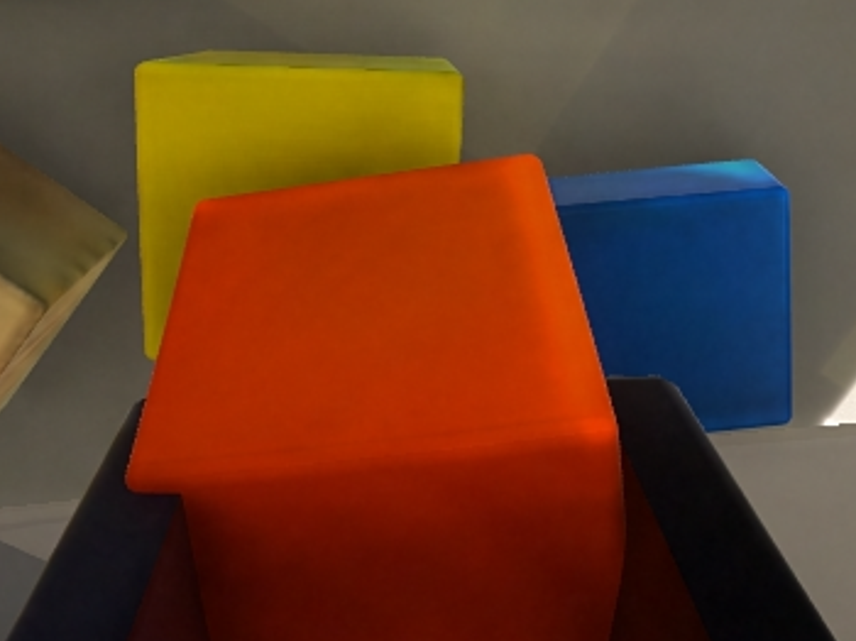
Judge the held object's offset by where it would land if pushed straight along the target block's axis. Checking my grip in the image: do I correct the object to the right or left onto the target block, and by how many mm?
Left, 10.7 mm
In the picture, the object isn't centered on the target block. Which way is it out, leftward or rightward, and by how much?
Rightward, 10.7 mm
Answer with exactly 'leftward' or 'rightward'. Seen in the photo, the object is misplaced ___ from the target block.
rightward
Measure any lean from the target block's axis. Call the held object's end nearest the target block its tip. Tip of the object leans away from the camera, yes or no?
No
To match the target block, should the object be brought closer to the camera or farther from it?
Closer
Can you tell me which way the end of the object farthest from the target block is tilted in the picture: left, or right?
Right
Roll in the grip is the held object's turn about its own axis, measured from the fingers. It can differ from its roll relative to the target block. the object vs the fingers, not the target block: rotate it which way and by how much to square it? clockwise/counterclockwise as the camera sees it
clockwise, 10°
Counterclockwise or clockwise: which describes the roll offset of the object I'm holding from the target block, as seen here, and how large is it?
Counterclockwise, 12°.
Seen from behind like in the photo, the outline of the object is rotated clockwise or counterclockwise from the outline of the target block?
counterclockwise
